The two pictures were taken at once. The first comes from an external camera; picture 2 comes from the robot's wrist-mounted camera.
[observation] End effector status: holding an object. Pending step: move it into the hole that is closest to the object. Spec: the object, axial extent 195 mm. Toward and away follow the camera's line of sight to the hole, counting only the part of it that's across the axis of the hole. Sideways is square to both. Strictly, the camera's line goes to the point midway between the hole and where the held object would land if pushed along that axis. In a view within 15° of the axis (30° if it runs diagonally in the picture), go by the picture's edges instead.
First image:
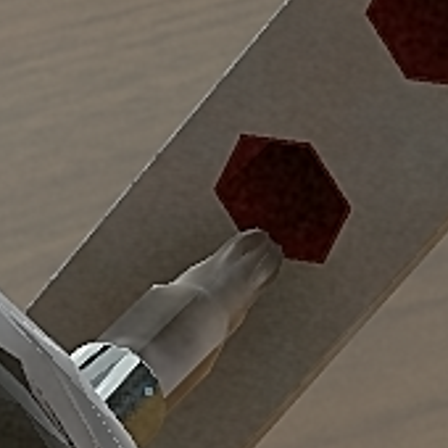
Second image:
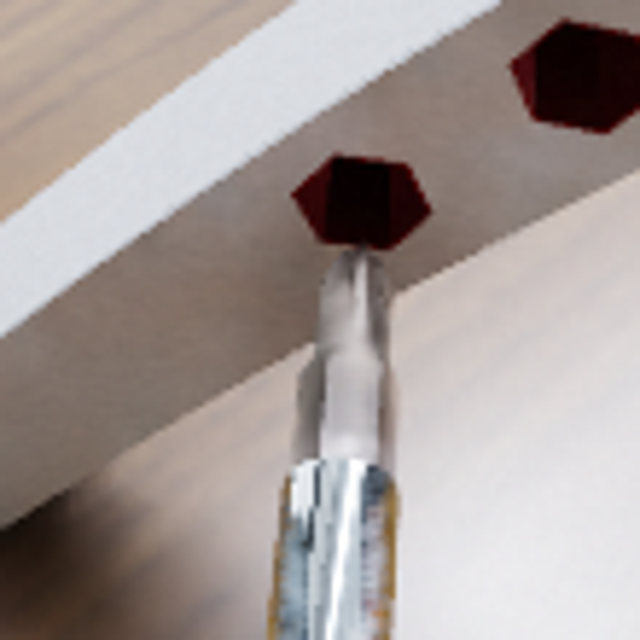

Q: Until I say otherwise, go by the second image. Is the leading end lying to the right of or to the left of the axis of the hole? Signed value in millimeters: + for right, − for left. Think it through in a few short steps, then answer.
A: Leading end at (360, 252), hole at (362, 203)
Gap along the axis ≈ 3.7 mm
Pushed straight in, it lands at (362, 222)
Its miss has a component of 1.9 px right
Scale that way ≈ 12.4 px/mm
Offset = 1.9 / 12.4 = 0.2 mm
Answer: 0.2
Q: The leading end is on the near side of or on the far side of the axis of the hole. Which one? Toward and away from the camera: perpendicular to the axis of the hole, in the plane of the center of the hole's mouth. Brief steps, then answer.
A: The second image: leading end at (360, 252), hole at (362, 203)
The first image: leading end at (266, 245), hole at (282, 199)
Let g be the gap along the axis, d the offset away from the second image's camera, and s the offset to the right in the second image
s ≈ 0.2 mm
In the second image it looks 4.0 mm out along the axis: 0.66 g + 0.75 d = 4.0
In the first image it looks 1.7 mm across the axis (down is positive): 0.77 d + 0.64 s = 1.7
Solving: g = 3.7 mm, d = 2.0 mm
Answer: far side
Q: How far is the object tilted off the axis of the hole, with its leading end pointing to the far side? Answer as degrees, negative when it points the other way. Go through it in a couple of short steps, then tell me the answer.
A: If it were straight, the object would be seen about 44° from end-on
It's seen about 44° from end-on
Its tail end leans 44 - 44 = 0°
Answer: 0
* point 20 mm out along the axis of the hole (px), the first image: (159, 316)
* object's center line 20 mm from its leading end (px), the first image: (143, 365)
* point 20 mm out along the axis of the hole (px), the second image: (348, 385)
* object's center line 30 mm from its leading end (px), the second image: (337, 556)
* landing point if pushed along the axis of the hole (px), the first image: (288, 224)
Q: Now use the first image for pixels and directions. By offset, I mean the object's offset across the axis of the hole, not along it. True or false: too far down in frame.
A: True
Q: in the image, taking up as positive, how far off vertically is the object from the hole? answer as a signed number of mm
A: -1.7 mm
